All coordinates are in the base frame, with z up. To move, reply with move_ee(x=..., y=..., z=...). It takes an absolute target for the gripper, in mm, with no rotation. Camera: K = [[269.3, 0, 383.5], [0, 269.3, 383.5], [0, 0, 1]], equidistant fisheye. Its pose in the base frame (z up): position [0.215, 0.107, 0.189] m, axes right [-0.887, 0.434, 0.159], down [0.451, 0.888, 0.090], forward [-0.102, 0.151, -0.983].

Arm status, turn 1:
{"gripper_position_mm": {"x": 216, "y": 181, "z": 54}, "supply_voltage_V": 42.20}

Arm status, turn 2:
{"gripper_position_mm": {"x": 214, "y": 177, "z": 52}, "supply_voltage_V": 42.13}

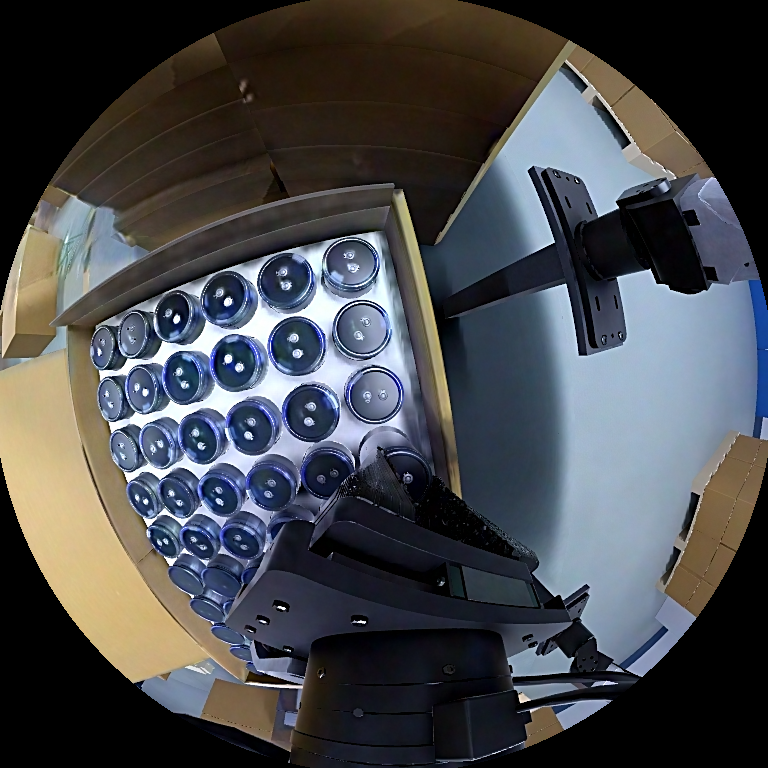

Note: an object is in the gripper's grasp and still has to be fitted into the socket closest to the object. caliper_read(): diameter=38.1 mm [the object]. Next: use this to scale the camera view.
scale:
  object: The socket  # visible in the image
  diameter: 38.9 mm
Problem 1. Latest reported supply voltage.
42.13 V

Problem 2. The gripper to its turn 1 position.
move_ee(x=216, y=181, z=54)
